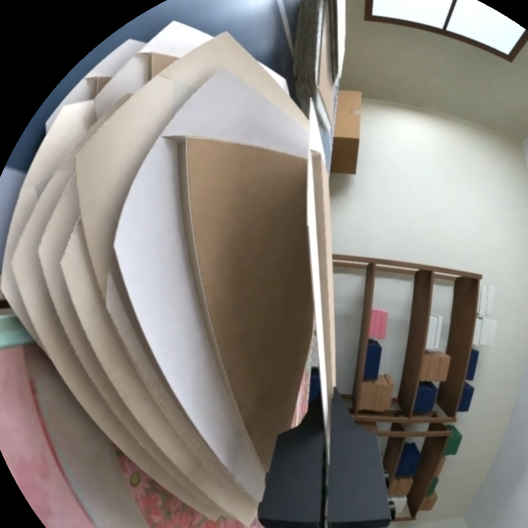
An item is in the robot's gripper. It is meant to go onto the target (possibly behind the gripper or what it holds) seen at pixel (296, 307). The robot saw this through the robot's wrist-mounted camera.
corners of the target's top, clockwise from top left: [186, 132], [319, 162], [313, 332], [277, 495]
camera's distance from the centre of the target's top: 15.2 cm
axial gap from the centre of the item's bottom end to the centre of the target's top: 19.4 mm
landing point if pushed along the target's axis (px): [301, 305]
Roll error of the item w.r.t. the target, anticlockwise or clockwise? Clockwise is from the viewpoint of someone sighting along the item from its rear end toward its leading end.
clockwise
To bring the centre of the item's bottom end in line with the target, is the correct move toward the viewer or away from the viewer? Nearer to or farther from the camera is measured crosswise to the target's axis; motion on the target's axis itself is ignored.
toward
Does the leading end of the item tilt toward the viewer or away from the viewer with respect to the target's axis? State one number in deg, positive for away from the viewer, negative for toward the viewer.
-1
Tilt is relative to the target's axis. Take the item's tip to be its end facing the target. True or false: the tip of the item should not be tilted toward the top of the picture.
False
